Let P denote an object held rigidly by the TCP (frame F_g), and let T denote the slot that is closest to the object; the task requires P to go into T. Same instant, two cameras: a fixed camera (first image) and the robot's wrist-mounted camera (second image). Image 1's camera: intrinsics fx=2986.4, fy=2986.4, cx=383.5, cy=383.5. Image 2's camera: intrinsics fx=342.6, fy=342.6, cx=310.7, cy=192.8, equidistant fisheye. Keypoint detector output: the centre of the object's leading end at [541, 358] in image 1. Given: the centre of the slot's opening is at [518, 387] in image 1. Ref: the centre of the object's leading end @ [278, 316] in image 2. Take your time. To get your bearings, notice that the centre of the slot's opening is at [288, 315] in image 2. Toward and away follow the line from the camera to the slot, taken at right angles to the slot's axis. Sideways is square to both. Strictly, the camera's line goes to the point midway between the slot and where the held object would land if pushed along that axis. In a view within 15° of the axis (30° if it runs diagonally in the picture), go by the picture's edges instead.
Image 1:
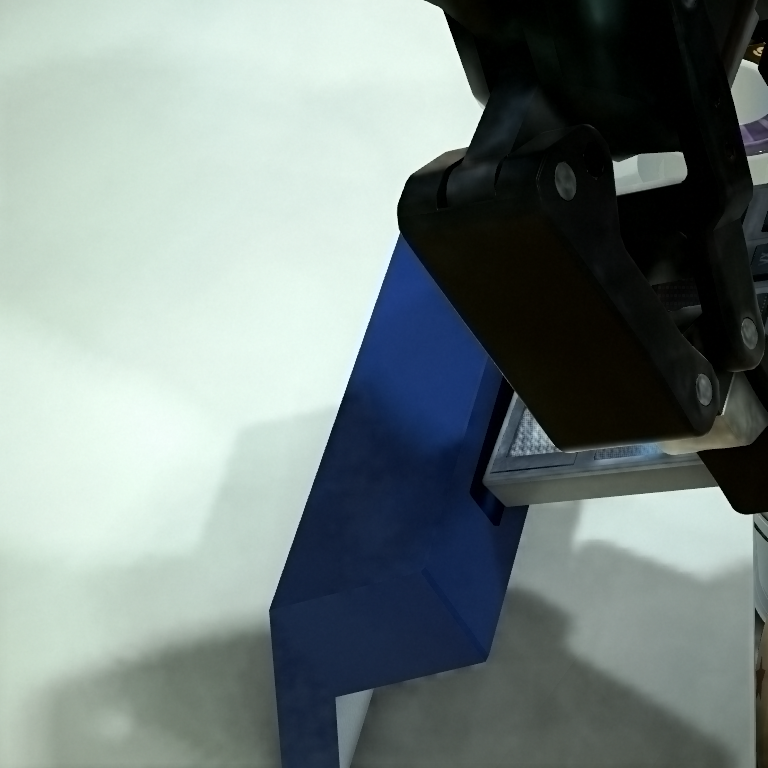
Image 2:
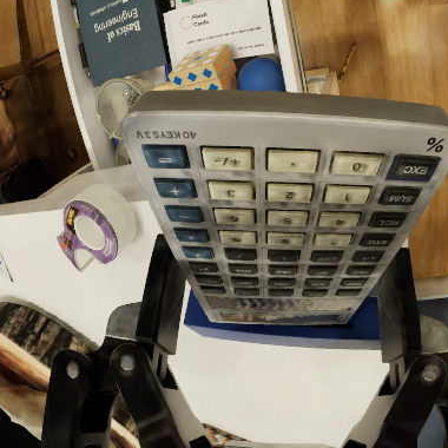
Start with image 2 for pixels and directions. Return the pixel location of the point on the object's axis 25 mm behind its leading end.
[279, 301]
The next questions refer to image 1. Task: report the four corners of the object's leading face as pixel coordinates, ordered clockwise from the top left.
[577, 212], [598, 243], [503, 513], [480, 483]
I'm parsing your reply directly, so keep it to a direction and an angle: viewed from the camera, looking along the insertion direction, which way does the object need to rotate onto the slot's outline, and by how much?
clockwise 6°
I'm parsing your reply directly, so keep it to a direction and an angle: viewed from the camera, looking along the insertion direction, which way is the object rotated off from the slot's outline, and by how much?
counterclockwise 6°
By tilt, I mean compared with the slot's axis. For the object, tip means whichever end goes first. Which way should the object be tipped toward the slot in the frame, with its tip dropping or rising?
dropping
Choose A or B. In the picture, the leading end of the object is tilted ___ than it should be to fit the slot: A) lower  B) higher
B
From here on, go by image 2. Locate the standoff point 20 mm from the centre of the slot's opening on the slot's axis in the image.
[283, 304]
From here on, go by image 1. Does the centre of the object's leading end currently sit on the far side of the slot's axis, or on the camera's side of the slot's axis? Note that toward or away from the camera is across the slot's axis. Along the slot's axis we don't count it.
far side
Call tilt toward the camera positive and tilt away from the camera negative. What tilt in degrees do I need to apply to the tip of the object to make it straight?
+6°
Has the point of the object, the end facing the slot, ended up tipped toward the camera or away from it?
Away from it
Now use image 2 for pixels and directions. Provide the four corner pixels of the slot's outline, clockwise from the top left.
[225, 300], [356, 308], [355, 328], [222, 319]
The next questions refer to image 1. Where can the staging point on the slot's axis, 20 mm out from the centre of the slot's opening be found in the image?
[608, 362]
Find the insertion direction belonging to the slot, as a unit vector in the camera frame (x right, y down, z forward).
[-0.84, 0.25, 0.48]
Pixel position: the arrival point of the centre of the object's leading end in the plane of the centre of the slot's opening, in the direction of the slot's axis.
[517, 365]
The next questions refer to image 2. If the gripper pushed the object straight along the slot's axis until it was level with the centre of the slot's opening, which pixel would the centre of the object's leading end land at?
[280, 318]
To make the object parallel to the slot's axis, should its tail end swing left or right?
left
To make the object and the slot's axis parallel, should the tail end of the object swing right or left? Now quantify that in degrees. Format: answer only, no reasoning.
9 degrees left
